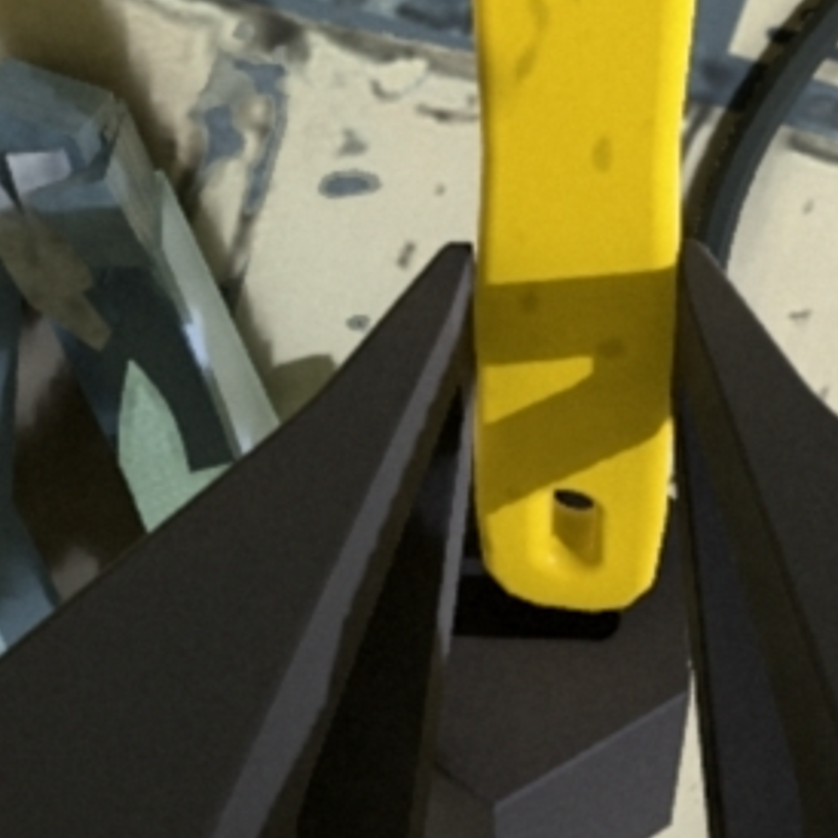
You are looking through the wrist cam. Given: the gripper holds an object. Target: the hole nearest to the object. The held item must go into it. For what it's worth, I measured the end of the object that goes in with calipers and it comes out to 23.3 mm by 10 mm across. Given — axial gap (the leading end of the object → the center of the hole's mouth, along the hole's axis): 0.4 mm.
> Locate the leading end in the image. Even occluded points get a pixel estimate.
(570, 578)

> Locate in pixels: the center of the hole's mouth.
(520, 583)

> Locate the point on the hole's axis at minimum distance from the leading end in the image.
(520, 581)

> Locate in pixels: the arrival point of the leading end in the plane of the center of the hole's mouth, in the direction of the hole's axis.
(570, 580)

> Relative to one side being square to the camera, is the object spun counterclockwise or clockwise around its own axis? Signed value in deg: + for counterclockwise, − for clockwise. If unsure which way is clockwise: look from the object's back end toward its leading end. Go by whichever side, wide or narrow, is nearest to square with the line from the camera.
-8

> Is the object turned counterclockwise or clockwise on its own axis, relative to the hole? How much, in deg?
Clockwise, 5°

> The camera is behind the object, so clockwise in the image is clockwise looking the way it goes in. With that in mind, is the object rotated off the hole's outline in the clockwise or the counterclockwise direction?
It's rotated off in the clockwise direction.

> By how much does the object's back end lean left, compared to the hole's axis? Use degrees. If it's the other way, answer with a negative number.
0

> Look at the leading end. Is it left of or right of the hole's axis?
Right

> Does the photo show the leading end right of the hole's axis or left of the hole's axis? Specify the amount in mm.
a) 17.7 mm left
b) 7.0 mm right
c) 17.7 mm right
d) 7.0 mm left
b

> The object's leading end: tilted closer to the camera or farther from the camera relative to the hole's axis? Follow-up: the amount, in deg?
0°

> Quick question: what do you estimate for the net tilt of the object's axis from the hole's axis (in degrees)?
0°
